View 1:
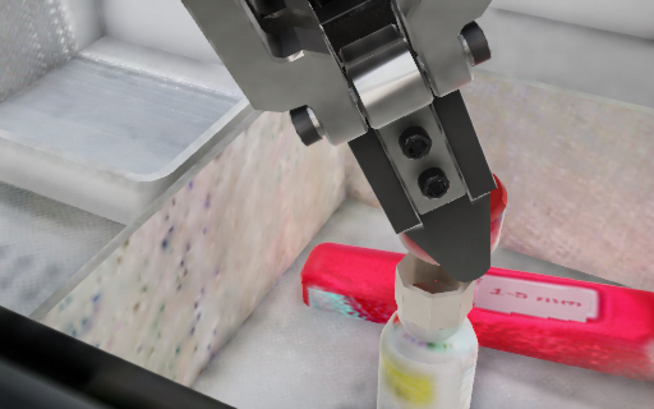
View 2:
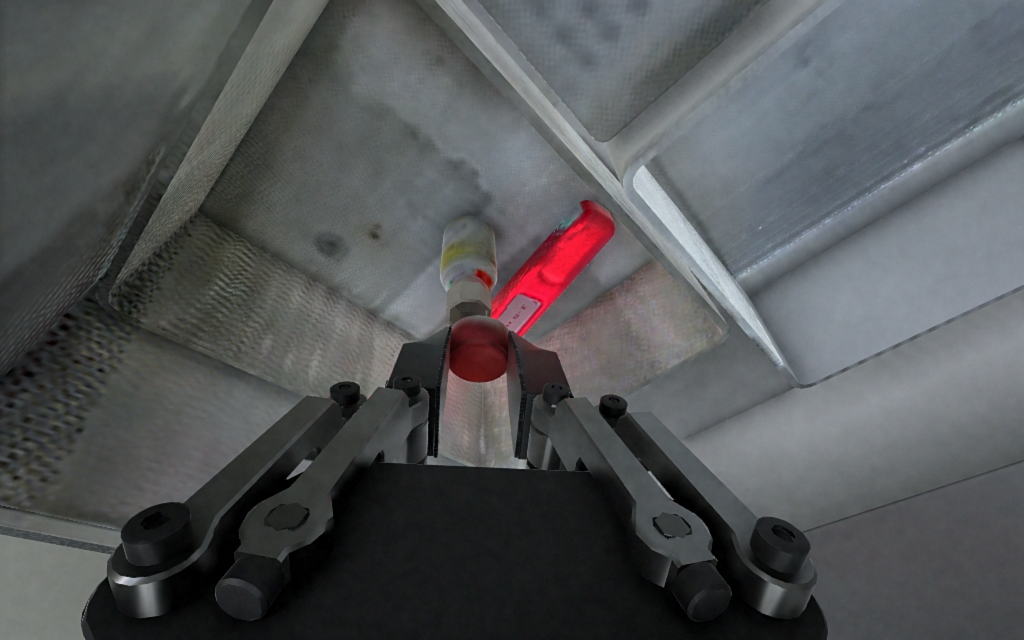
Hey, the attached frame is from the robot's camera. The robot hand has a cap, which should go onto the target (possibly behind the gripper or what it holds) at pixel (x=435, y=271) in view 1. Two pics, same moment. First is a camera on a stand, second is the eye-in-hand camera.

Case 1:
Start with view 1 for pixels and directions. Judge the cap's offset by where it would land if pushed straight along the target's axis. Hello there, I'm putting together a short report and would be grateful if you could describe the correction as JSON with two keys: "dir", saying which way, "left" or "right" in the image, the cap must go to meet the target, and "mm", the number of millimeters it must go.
{"dir": "left", "mm": 1.9}
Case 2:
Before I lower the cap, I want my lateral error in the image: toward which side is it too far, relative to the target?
The right.
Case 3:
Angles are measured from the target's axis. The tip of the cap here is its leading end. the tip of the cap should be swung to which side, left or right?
right
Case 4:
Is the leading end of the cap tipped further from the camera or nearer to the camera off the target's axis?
further
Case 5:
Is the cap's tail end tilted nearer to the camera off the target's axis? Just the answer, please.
yes
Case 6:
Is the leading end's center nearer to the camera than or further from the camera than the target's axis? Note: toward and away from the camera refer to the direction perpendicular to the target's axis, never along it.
further
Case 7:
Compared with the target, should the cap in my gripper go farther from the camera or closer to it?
It should go closer to the camera.
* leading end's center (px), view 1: [447, 231]
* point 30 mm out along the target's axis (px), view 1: [444, 161]
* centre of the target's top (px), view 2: [468, 315]
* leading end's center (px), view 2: [480, 337]
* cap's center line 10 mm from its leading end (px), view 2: [478, 357]
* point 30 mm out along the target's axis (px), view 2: [467, 378]
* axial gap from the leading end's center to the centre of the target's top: 7.2 mm
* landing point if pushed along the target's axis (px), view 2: [479, 323]
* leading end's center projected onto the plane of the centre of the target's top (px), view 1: [445, 255]
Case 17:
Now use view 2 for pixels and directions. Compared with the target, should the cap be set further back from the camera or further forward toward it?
Further forward
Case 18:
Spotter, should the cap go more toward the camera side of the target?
Yes
